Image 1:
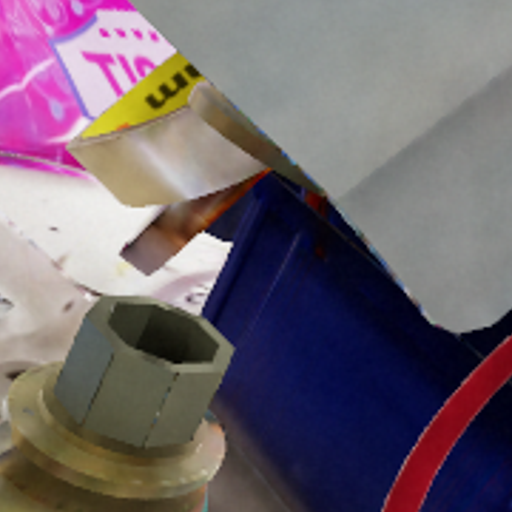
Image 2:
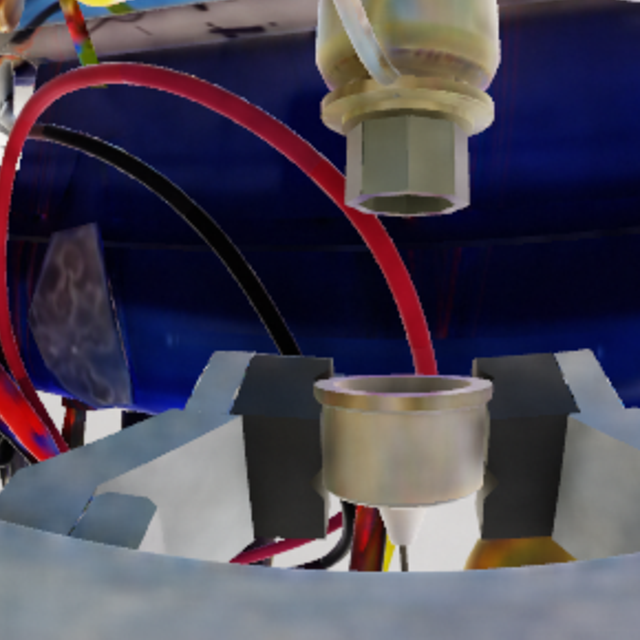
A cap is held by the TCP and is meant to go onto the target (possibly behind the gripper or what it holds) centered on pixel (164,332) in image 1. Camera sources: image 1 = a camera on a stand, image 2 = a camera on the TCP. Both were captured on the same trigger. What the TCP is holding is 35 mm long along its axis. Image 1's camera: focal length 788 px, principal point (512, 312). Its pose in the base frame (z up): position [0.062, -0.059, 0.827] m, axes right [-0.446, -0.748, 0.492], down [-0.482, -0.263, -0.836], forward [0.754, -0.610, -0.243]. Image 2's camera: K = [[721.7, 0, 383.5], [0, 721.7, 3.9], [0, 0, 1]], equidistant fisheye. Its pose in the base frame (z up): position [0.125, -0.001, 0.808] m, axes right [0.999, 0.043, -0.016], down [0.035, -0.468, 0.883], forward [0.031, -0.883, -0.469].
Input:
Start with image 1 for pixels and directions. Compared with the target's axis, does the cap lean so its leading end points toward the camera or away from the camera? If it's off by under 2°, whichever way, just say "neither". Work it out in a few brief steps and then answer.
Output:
If it were straight, the cap would be seen about 78° from end-on
It's seen about 81° from end-on
Its rear end leans 81 - 78 = 3° away from the camera, so its leading end points toward the camera
Answer: toward
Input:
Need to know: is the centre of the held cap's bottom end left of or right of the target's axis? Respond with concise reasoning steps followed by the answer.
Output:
Leading end at (292, 158), target at (164, 332)
Gap along the axis ≈ 20.1 mm
Pushed straight on, it lands at (204, 342)
Its miss has a component of 40.5 px right
Scale that way ≈ 11.17 px/mm
Offset = 40.5 / 11.17 = 3.6 mm
Answer: right
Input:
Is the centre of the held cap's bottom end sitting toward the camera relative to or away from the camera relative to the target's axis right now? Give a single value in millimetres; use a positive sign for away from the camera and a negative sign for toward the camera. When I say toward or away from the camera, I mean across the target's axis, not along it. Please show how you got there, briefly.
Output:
Image 1: leading end at (292, 158), target at (164, 332)
Image 2: leading end at (403, 384), target at (407, 205)
Let g be the gap along the axis, d the offset away from image 1's camera, and s the offset to the right in image 1
s ≈ 3.6 mm
In image 1 it looks 18.6 mm out along the axis: 0.9 g + 0.44 d - 0.01 s = 18.6
In image 2 it looks -0.2 mm across the axis (right is positive): 0.92 d - 0.38 s = -0.2
Solving: g = 20.1 mm, d = 1.3 mm
Answer: +1.3
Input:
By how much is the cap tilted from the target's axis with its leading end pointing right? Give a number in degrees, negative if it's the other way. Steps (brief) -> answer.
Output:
Leading end at (292, 158)
10 mm back along its center line: (349, 62)
If it were straight, that would be at (341, 57)
The difference has a component of 9.3 px right
At about 11.98 px/mm, that's 9.3 / 11.98 = 0.8 mm
Its rear end leans asin(0.8 / 10) = 5° that way, so its leading end points left
Answer: -5
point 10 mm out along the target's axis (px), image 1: (206, 241)
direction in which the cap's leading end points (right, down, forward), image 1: [-0.55, 0.82, 0.18]
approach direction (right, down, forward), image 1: [-0.49, 0.84, 0.24]
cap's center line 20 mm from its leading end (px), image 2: (402, 548)
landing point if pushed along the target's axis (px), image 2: (405, 211)
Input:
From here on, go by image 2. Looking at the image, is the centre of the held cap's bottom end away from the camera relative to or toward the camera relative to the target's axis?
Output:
away
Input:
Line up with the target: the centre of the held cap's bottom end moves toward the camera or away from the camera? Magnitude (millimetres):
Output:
toward, 3.8 mm
